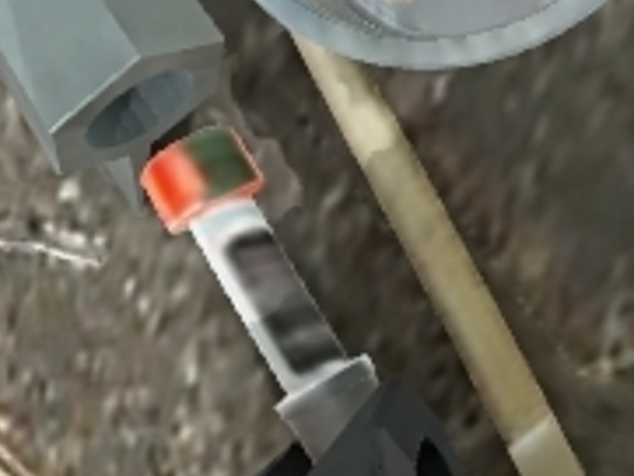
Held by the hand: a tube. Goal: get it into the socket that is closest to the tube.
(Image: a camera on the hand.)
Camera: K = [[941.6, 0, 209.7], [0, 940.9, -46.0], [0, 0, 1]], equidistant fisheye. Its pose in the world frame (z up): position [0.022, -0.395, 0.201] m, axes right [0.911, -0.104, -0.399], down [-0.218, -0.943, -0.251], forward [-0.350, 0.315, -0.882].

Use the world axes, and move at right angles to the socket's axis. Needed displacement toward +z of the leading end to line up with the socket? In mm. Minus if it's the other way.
+12.2

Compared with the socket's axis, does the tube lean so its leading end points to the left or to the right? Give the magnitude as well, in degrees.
4.4° right

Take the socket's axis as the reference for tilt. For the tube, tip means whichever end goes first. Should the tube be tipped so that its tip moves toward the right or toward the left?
Its tip should move toward the left.

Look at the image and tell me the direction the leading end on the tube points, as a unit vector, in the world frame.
[-0.41, 0.91, 0.05]

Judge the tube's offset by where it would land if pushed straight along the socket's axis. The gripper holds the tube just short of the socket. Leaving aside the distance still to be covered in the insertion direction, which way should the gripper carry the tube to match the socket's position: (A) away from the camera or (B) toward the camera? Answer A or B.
B

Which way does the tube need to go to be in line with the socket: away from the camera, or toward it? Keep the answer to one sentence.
It needs to go toward the camera.

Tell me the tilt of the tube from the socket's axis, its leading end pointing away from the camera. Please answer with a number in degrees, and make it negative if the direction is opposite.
-4.6

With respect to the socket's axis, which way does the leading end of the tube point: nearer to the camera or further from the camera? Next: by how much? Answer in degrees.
4.6° nearer

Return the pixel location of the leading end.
(184,149)

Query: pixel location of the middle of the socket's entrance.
(140,110)

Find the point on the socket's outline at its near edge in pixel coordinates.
(126,90)

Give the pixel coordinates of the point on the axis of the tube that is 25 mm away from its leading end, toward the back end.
(250,263)

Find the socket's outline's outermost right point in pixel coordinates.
(193,75)

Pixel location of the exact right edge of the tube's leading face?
(230,123)

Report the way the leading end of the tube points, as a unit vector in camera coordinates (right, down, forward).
[-0.49, -0.78, 0.39]

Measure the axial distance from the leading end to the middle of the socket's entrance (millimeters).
6.9

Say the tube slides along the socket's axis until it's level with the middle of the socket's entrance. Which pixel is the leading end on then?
(165,121)
